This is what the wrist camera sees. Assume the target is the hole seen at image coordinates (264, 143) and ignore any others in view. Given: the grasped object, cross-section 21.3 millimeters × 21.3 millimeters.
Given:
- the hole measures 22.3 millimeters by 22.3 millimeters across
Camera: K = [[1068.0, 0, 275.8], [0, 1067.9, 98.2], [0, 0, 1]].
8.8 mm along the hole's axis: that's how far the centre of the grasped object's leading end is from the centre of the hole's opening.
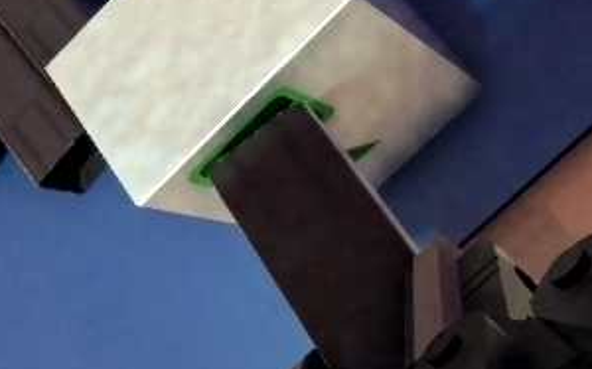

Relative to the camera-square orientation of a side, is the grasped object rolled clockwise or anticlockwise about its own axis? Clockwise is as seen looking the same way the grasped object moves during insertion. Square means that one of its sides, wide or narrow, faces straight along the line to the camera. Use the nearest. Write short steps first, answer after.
Across its leading end, its midline runs from (226, 191) to (319, 119)
Square to the camera, that would run from (224, 189) to (321, 122)
So it's rolled about 6° anticlockwise
=> anticlockwise
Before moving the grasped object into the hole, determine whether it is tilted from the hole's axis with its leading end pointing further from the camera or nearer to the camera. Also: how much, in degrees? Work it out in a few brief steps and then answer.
If it were straight, the grasped object would be seen about 66° from end-on
It's seen about 61° from end-on
Its back end leans 66 - 61 = 5° nearer to the camera, so its leading end points further from the camera
=> further, 5 degrees
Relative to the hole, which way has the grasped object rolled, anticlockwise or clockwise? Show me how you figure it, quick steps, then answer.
Across its leading end, its midline runs from (226, 191) to (319, 119)
Matched to the hole, that would run from (231, 194) to (315, 116)
So it's rolled about 10° clockwise
=> clockwise
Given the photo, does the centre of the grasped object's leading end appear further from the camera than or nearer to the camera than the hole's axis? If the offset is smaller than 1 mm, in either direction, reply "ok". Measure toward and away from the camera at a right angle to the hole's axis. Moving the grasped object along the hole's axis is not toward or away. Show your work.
Leading end at (273, 155), hole at (264, 143)
Gap along the axis ≈ 8.8 mm
Pushed straight in, it lands at (246, 121)
Its miss has a component of 28.6 px nearer to the camera
Scale that way ≈ 2.26 px/mm
Offset = 28.6 / 2.26 = 12.7 mm
=> nearer
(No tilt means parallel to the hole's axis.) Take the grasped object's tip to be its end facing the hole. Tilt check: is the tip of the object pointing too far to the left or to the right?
right
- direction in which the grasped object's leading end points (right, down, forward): [-0.50, -0.69, 0.53]
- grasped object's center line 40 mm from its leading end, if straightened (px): (408, 333)
